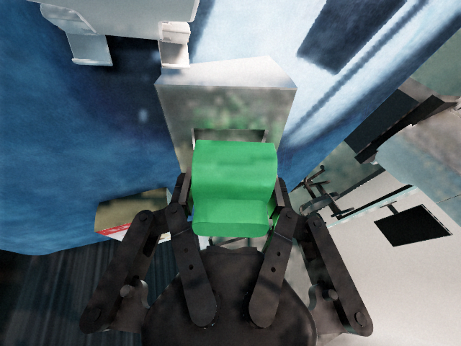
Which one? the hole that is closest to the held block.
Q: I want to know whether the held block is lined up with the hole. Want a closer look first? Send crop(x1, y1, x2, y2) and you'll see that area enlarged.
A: crop(130, 110, 310, 290)
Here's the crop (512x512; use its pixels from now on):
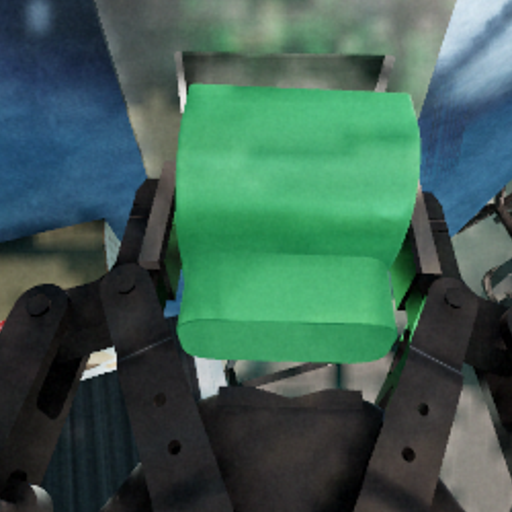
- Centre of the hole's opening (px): (278, 131)
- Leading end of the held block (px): (289, 159)
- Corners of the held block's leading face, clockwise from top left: (179, 80), (409, 91), (369, 216), (200, 210)
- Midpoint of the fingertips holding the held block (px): (289, 186)
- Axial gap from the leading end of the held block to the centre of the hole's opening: 9.2 mm
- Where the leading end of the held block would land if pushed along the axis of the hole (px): (289, 140)
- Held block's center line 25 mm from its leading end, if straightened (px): (291, 218)

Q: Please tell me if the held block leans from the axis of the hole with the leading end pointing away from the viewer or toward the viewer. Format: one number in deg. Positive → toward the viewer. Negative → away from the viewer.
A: 0

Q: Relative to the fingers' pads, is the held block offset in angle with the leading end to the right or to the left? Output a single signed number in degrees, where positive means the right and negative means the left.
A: 0

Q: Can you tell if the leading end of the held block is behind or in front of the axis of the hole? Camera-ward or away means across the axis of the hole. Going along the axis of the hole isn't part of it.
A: Behind

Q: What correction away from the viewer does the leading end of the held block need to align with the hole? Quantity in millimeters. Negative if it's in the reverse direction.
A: -4.5

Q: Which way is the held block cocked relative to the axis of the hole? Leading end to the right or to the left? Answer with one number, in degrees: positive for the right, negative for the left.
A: 1
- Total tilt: 1°
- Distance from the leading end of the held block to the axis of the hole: 5.8 mm
